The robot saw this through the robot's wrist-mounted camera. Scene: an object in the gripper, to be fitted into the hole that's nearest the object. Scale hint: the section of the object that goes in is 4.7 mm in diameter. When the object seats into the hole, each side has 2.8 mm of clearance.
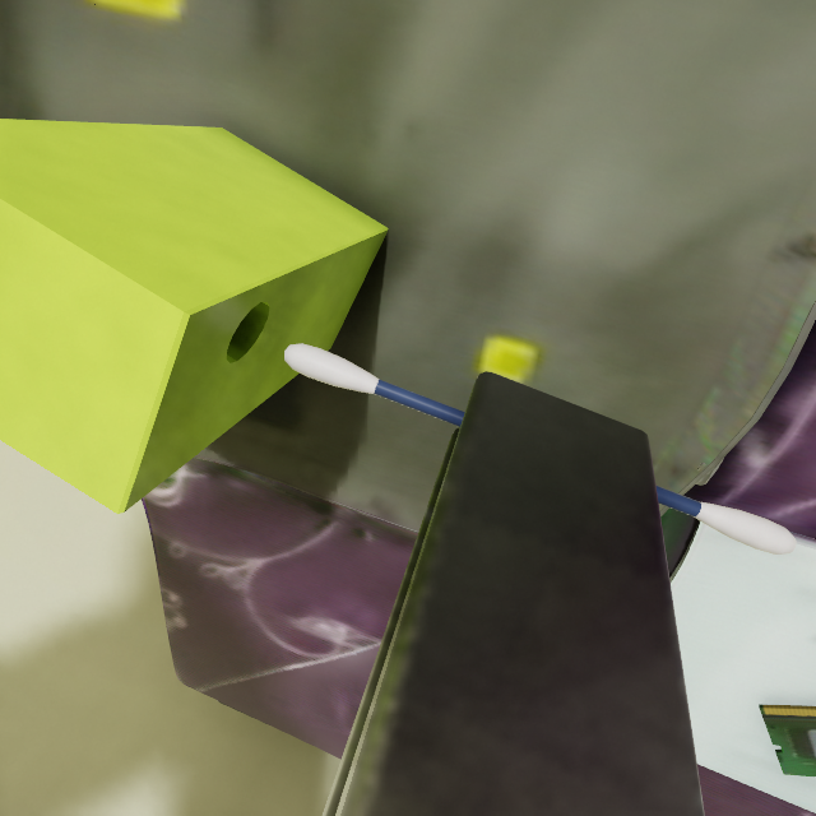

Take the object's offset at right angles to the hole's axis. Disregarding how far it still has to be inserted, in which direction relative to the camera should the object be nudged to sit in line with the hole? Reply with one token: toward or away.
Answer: toward

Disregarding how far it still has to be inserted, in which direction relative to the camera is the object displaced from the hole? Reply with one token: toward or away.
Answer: away

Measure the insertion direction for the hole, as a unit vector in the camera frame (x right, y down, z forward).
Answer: [-0.85, -0.52, 0.03]

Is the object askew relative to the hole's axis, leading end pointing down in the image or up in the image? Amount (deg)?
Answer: 11 degrees down

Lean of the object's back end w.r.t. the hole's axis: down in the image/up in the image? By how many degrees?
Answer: 11 degrees up

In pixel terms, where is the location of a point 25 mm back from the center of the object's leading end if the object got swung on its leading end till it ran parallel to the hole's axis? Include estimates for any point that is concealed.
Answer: x=425, y=438

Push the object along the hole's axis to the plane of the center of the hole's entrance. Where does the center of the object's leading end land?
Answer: x=259, y=336

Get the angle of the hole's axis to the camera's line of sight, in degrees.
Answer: 72

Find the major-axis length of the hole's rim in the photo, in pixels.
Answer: 71

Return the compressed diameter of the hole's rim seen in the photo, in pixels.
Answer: 23

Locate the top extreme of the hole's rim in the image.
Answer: x=267, y=301

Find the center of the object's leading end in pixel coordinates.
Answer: x=284, y=351

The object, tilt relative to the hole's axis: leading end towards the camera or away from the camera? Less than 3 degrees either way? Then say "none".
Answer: none

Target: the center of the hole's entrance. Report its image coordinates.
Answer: x=248, y=332

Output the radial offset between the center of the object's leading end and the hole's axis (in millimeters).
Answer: 5.5
